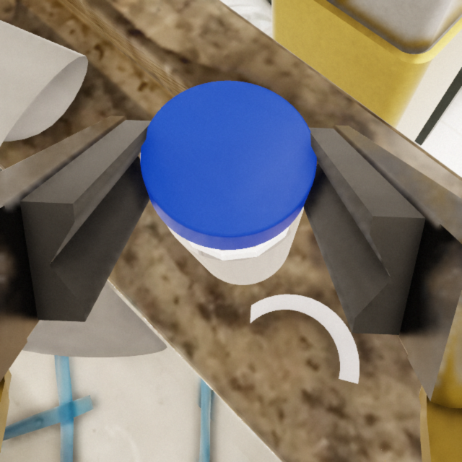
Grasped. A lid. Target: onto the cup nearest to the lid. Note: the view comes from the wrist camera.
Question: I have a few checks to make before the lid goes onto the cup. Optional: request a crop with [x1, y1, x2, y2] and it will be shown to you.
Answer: [110, 60, 370, 320]
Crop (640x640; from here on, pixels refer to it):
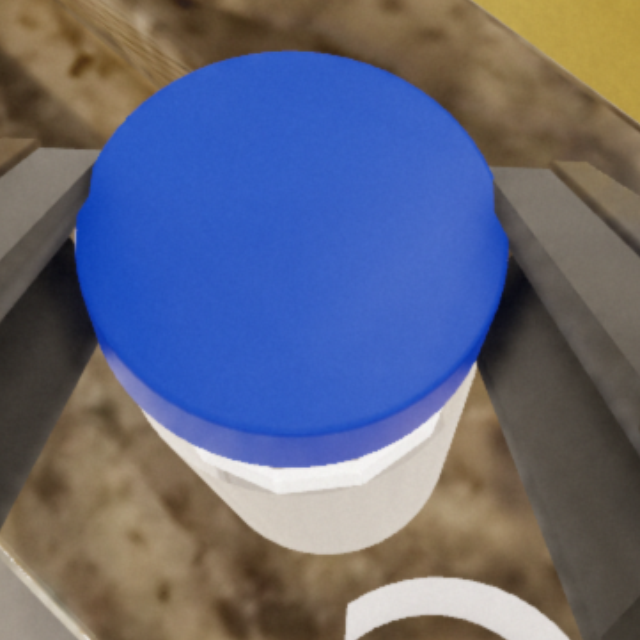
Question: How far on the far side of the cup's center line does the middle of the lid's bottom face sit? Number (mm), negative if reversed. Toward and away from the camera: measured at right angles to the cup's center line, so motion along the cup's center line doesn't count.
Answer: 2
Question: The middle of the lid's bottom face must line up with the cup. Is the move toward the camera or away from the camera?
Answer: Toward
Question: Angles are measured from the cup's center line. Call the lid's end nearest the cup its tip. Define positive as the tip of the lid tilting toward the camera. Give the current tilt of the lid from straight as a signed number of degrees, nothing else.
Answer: 2.1
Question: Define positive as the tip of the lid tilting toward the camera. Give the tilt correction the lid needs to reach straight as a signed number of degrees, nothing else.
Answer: -2.1
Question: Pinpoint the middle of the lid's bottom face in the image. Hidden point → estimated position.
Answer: (291, 274)
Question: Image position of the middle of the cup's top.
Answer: (301, 322)
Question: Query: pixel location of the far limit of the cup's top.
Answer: (268, 179)
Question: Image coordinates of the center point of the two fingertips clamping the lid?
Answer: (291, 241)
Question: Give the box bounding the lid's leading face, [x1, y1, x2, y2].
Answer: [89, 103, 492, 467]
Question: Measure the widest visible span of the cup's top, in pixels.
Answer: 326 px
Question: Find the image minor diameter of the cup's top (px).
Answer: 299 px
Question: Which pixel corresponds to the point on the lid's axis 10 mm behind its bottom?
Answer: (292, 230)
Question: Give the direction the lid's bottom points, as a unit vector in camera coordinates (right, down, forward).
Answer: [-0.02, 0.34, 0.94]
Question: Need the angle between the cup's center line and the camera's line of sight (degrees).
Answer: 21.8 degrees
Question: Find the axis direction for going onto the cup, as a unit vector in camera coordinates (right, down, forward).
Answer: [0.09, 0.28, 0.96]
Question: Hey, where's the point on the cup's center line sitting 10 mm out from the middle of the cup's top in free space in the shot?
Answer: (293, 290)
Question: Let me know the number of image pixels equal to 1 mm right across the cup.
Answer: 8.2
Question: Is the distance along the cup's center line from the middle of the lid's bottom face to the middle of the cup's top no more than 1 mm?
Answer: No
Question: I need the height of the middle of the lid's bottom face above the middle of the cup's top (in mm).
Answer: 10 mm
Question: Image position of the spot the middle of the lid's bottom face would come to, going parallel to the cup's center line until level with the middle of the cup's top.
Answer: (298, 309)
